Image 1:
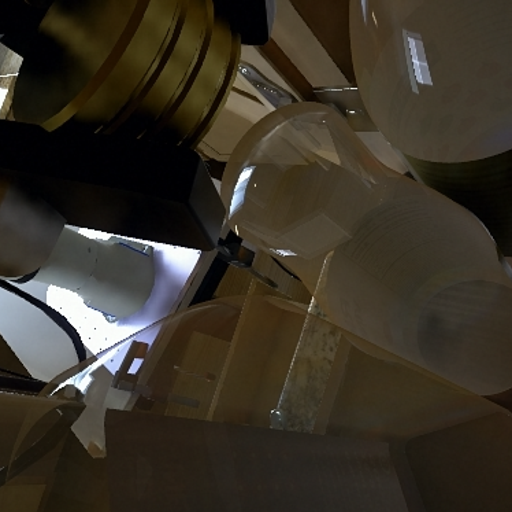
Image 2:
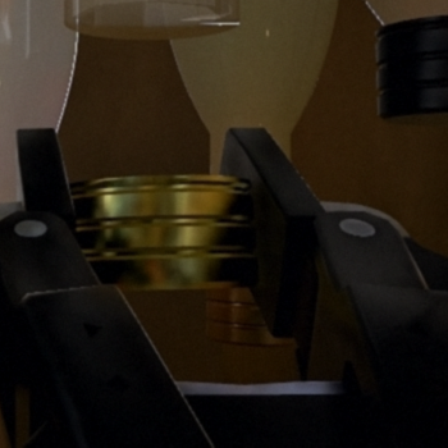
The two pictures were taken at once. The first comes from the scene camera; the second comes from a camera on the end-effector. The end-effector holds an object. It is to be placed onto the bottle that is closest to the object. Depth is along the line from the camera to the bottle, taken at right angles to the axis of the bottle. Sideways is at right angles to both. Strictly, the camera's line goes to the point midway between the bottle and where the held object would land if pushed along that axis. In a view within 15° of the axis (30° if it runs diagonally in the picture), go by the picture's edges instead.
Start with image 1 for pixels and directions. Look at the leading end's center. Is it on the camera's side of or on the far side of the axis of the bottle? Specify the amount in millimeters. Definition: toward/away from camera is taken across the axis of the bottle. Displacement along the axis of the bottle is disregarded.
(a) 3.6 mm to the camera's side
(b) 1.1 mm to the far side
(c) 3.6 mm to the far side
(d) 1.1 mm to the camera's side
c
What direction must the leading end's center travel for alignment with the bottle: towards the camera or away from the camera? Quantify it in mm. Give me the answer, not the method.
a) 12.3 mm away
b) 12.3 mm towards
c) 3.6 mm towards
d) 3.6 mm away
c
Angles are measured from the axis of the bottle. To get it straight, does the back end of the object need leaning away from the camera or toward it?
Toward the camera
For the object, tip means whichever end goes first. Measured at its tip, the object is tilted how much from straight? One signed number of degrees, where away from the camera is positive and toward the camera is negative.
-5°
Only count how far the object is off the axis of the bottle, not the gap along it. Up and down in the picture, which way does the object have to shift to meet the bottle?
Up
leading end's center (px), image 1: (163, 99)
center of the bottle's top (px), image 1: (281, 171)
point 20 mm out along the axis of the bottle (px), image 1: (222, 121)
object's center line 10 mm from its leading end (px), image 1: (116, 62)
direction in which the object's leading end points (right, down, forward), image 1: [0.63, 0.34, 0.70]
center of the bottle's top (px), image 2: (150, 23)
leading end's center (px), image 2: (150, 185)
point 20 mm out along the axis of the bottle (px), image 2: (150, 130)
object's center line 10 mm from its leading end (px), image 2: (154, 243)
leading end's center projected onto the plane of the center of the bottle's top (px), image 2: (151, 18)
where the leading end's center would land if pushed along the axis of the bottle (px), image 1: (261, 176)
